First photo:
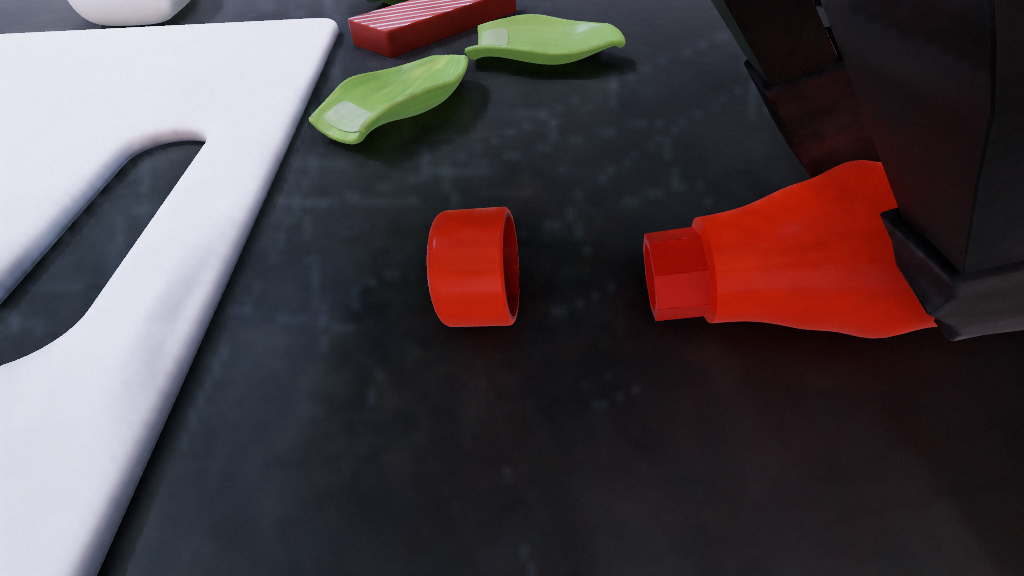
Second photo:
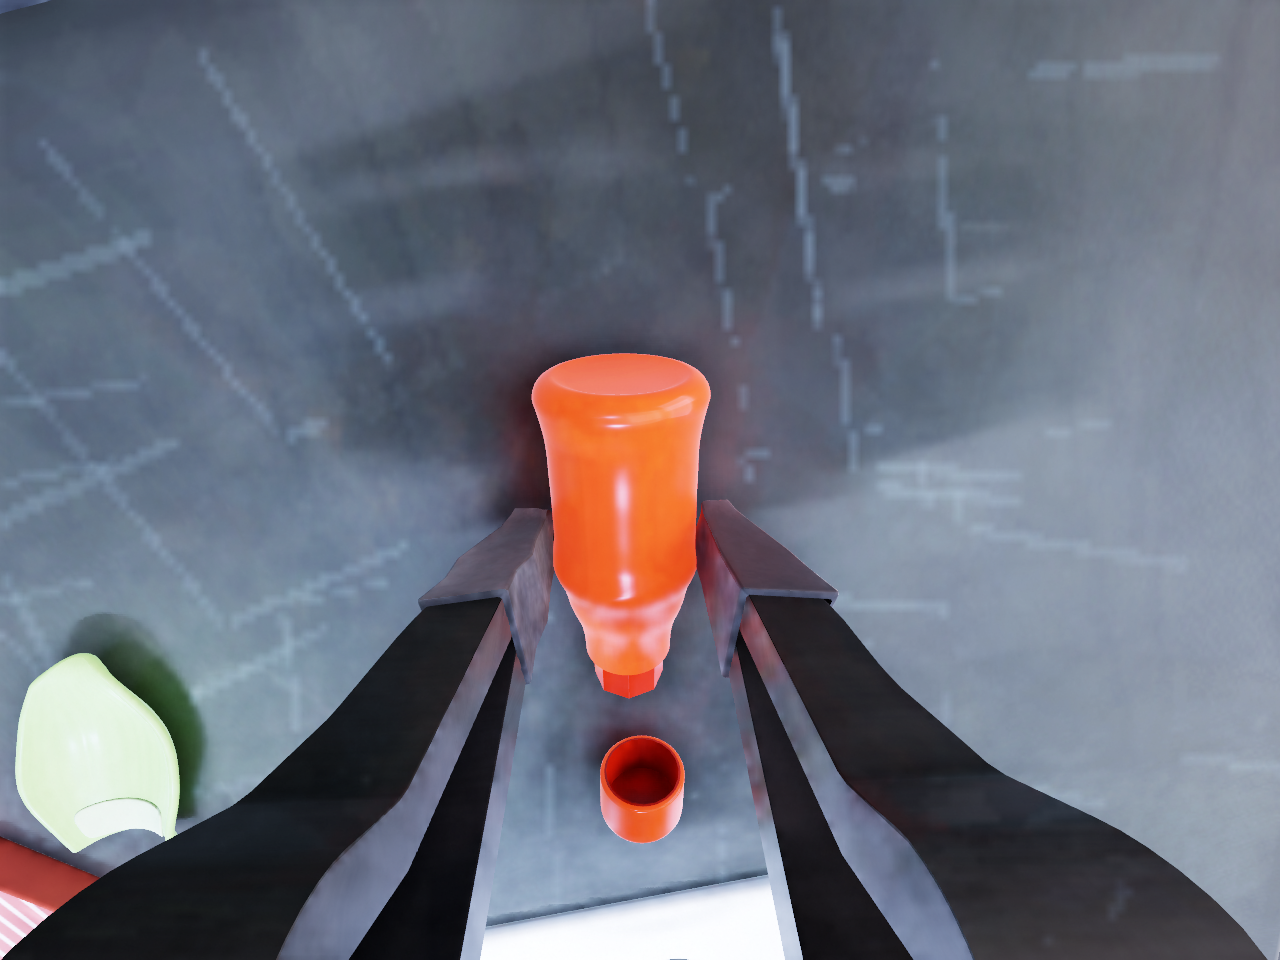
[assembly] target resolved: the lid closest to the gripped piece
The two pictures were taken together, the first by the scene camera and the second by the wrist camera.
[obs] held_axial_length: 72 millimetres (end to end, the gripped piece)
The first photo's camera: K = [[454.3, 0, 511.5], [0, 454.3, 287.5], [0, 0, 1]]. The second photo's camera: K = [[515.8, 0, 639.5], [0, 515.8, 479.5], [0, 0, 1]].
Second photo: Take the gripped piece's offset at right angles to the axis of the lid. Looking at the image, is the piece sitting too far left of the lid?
Yes

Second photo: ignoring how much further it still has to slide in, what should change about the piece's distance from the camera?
make it closer

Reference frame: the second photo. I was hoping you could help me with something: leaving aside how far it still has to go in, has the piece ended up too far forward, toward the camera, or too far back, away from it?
back

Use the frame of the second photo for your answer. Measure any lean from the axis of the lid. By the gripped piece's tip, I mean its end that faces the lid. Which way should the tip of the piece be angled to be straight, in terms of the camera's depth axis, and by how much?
Toward the camera, 6°

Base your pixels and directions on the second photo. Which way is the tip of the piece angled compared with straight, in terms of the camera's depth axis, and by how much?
Away from the camera, 6°
